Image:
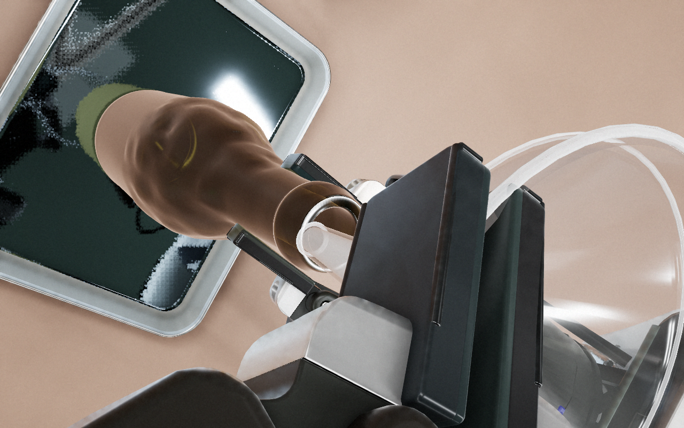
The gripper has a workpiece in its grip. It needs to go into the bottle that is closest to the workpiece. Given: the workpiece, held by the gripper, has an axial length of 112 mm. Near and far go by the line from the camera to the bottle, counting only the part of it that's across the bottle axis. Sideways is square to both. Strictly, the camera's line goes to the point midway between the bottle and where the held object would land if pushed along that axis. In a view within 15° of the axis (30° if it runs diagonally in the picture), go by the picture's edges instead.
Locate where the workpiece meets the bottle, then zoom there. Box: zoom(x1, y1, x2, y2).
zoom(260, 160, 420, 320)
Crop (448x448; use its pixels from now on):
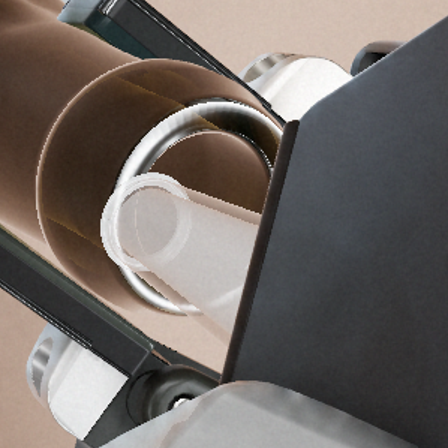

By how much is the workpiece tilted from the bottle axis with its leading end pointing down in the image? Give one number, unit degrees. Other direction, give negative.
-0.2

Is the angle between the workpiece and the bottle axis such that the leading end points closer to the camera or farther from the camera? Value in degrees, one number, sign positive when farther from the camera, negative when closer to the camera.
-1.0

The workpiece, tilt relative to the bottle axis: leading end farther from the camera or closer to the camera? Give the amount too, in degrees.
Closer, 1.0°

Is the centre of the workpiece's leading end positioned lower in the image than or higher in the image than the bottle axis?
Lower

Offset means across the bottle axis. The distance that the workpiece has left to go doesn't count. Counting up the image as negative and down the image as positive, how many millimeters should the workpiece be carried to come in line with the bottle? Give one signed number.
-5.0 mm

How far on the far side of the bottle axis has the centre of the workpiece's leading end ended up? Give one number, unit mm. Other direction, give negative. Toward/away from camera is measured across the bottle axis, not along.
-8.9

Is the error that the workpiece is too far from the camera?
No
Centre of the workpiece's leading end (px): [143, 220]
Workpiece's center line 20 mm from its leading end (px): [226, 268]
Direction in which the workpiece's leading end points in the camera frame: [-0.50, -0.23, 0.83]
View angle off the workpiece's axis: 32.0°
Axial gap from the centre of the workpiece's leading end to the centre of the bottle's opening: 2.1 mm
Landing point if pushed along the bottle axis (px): [136, 216]
